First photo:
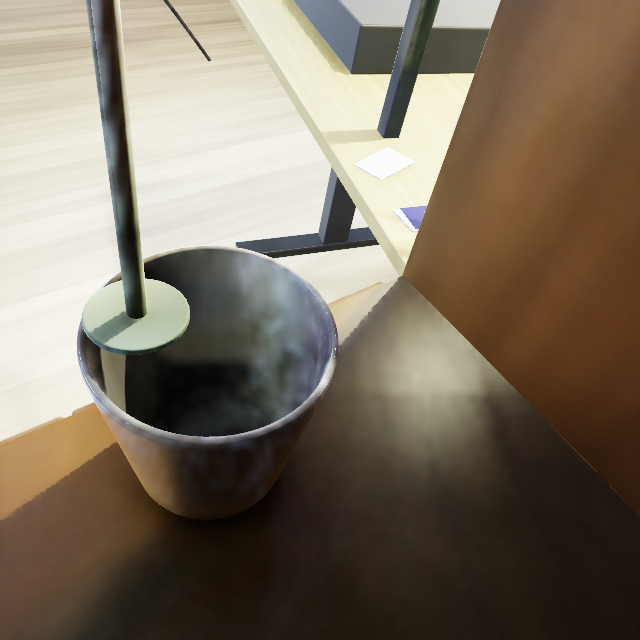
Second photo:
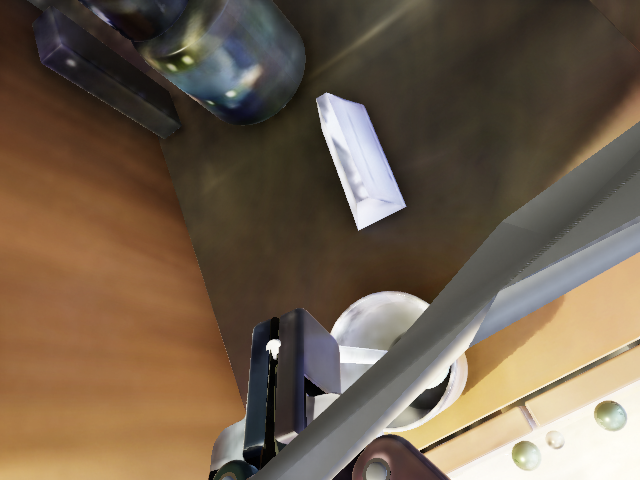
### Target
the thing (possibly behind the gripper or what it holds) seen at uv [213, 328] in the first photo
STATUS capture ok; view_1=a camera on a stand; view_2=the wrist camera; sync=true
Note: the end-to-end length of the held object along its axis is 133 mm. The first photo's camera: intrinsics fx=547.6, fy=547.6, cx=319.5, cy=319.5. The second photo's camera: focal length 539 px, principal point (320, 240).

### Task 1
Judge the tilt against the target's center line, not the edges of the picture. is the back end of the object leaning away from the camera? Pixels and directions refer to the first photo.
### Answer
yes
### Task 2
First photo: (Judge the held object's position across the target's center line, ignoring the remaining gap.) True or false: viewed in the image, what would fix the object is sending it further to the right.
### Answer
True
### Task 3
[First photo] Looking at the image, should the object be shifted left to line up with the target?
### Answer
No
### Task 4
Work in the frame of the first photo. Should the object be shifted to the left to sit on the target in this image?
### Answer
No
